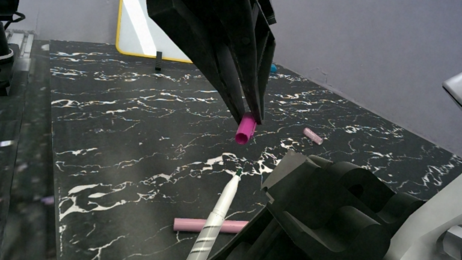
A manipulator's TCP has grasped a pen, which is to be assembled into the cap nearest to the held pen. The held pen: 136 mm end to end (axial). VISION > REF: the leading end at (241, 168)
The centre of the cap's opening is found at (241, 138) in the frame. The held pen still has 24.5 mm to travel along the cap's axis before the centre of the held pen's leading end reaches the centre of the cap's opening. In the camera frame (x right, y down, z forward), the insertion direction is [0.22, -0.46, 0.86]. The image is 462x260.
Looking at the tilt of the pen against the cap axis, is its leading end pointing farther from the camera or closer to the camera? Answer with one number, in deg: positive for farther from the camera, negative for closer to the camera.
-28.5

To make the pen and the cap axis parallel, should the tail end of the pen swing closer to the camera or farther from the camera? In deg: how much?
closer, 28.5°

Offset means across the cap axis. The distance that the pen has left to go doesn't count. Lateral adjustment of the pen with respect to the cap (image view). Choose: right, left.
Left

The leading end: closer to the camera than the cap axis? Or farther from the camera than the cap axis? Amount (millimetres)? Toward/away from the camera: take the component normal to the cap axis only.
farther, 8 mm
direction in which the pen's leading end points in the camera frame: [0.43, -0.75, 0.50]
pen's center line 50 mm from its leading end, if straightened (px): (223, 224)
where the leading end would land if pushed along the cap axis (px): (246, 149)
